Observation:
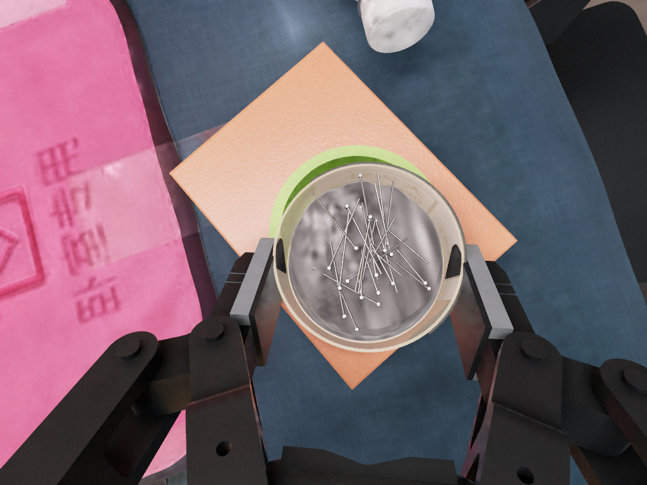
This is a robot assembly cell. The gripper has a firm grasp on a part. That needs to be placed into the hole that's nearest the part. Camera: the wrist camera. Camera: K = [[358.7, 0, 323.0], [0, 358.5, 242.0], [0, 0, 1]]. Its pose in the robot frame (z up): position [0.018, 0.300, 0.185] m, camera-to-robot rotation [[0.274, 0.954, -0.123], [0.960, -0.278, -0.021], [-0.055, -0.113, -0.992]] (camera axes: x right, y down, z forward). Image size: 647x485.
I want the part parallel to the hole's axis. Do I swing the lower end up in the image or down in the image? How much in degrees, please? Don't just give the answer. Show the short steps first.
Lower end at [364, 262]
30 mm back along its center line: [367, 250]
If it were straight, that would be at [370, 257]
The difference has a component of 6.2 px up in the image
At about 3.44 px/mm, that's 6.2 / 3.44 = 1.8 mm
Its tail end leans asin(1.8 / 30) = 3° that way, so its lower end points down in the image
So: Up, 3 deg

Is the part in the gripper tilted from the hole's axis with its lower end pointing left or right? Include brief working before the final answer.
Lower end at [364, 262]
30 mm back along its center line: [367, 250]
If it were straight, that would be at [370, 257]
The difference has a component of 3.0 px left
At about 3.47 px/mm, that's 3.0 / 3.47 = 0.9 mm
Its tail end leans asin(0.9 / 30) = 2° that way, so its lower end points right
So: Right

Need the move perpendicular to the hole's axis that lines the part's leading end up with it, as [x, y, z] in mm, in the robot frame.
[-13.8, 1.4, 0.0]

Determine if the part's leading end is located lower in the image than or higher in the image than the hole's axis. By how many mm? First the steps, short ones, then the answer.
Lower end at [364, 262], hole at [356, 229]
Gap along the axis ≈ 8.6 mm
Pushed straight in, it lands at [363, 264]
Its miss has a component of 34.1 px down in the image
Scale that way ≈ 2.5 px/mm
Offset = 34.1 / 2.5 = 13.6 mm
So: Lower, 13.6 mm

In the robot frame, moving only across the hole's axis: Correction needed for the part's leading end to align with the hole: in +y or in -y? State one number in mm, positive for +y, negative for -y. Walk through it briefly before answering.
Move right ≈ -2.4 mm, along [0.27, 0.96, 0.00]
Move down in the image ≈ -13.7 mm, along [0.96, -0.27, 0.00]
y: -2.4 × 0.96 + -13.7 × -0.27 = 1.4 mm
So: 1.4

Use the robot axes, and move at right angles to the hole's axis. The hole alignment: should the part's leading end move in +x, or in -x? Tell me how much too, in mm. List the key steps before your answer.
Move right ≈ -2.4 mm, along [0.27, 0.96, 0.00]
Move down in the image ≈ -13.7 mm, along [0.96, -0.27, 0.00]
x: -2.4 × 0.27 + -13.7 × 0.96 = -13.8 mm
So: -x, 13.8 mm
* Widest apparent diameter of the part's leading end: 158 px
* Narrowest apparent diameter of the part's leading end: 154 px
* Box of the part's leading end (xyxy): [287, 188, 444, 343]
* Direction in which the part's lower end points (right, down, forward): [0.08, 0.17, 0.98]
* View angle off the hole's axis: 9 deg
